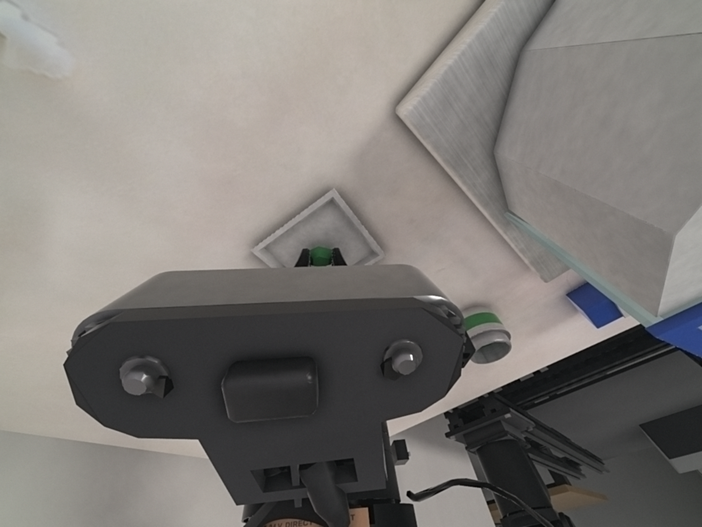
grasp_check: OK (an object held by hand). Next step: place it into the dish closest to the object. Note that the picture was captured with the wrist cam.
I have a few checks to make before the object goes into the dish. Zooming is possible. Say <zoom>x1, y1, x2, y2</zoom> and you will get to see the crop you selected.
<zoom>210, 130, 440, 360</zoom>
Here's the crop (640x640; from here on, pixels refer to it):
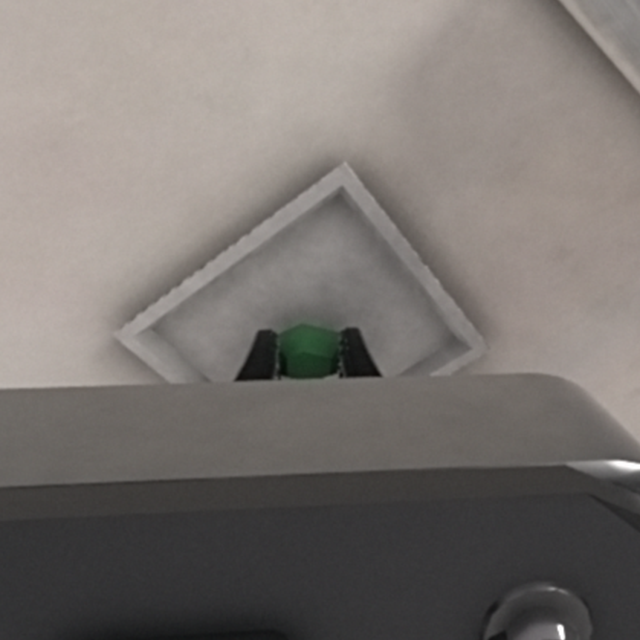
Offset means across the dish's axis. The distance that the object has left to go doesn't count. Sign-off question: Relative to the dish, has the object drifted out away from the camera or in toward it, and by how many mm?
In toward the camera, 3.1 mm
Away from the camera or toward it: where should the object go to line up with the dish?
Away from it
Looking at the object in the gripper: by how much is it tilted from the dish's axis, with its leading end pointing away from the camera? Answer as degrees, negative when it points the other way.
4
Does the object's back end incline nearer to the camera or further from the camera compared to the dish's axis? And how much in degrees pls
4° nearer
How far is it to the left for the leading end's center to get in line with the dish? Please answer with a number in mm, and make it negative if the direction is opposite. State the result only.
0.0
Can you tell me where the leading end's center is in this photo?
(308, 343)
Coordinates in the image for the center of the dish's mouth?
(308, 343)
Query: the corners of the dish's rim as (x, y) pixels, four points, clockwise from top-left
(133, 337), (342, 186), (472, 348), (283, 462)
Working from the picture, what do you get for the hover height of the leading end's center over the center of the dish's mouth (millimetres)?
4.6
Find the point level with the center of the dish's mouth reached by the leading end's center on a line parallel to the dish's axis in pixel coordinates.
(308, 334)
